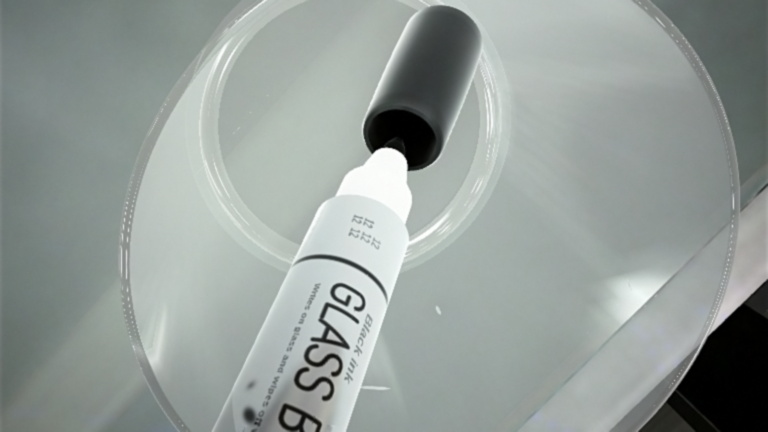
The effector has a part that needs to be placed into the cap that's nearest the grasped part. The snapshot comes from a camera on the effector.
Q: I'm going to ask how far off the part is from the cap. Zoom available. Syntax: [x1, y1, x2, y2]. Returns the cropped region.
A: [320, 80, 490, 250]
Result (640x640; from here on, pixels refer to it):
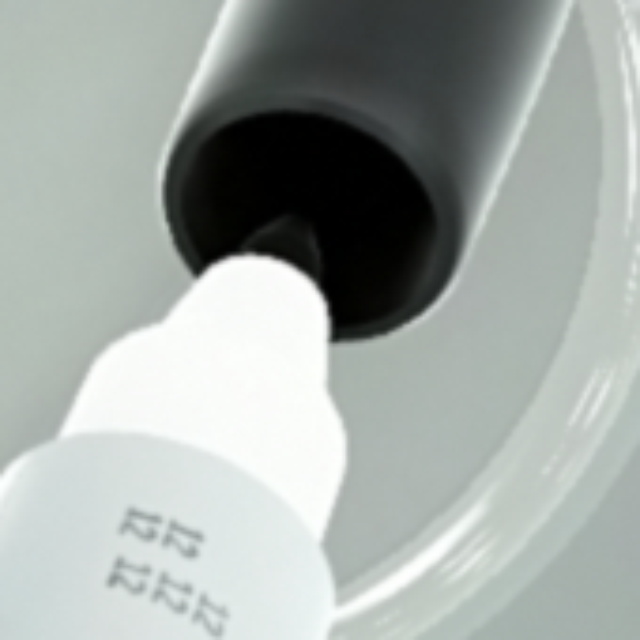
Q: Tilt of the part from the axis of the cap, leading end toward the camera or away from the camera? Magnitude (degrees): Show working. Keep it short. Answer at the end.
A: Leading end at [296, 226]
20 mm back along its center line: [184, 502]
If it were straight, that would be at [180, 494]
The difference has a component of 5.2 px away from the camera
At about 15.81 px/mm, that's 5.2 / 15.81 = 0.3 mm
Its rear end leans asin(0.3 / 20) = 1° that way, so its leading end points toward the camera
=> Toward, 1 degree
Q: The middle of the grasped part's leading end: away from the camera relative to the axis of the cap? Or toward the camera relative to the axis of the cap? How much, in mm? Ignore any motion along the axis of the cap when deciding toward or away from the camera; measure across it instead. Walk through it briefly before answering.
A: Leading end at [296, 226], cap at [308, 222]
Gap along the axis ≈ 2.8 mm
Pushed straight in, it lands at [310, 193]
Its miss has a component of 27.5 px toward the camera
Scale that way ≈ 15.57 px/mm
Offset = 27.5 / 15.57 = 1.8 mm
=> Toward, 1.8 mm
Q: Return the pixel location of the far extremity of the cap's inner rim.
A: [268, 314]
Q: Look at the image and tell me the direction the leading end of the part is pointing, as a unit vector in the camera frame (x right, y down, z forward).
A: [0.26, -0.68, 0.69]
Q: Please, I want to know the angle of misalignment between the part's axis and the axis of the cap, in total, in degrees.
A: 1 degree
